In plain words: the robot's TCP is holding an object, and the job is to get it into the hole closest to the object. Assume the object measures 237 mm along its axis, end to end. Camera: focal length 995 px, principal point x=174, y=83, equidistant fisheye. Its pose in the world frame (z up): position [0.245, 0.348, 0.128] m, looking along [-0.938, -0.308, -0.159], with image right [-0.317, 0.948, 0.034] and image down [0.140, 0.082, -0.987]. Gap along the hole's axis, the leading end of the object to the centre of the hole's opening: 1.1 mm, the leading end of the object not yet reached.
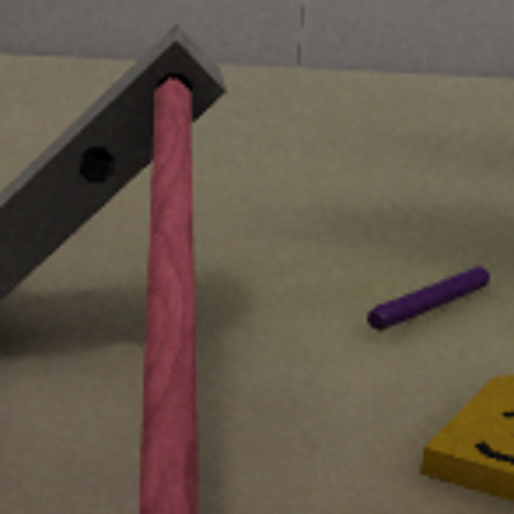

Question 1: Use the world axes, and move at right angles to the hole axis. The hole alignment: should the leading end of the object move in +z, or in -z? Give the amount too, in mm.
-z, 2 mm
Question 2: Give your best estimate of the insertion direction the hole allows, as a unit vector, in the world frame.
[-0.95, -0.31, 0.00]
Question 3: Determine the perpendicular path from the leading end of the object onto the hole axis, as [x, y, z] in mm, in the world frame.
[-0.2, 0.5, -2.2]
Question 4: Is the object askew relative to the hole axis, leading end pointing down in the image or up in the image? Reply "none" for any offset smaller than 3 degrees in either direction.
Up
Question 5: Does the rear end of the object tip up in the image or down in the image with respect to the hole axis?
Down
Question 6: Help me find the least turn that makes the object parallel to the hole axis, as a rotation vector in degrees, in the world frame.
[6, -19, -1]
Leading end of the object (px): x=172, y=84
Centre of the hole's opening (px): x=174, y=91
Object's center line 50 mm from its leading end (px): x=171, y=193
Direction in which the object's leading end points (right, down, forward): [0.00, -0.48, 0.88]
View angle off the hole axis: 9.6 degrees
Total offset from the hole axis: 2 mm
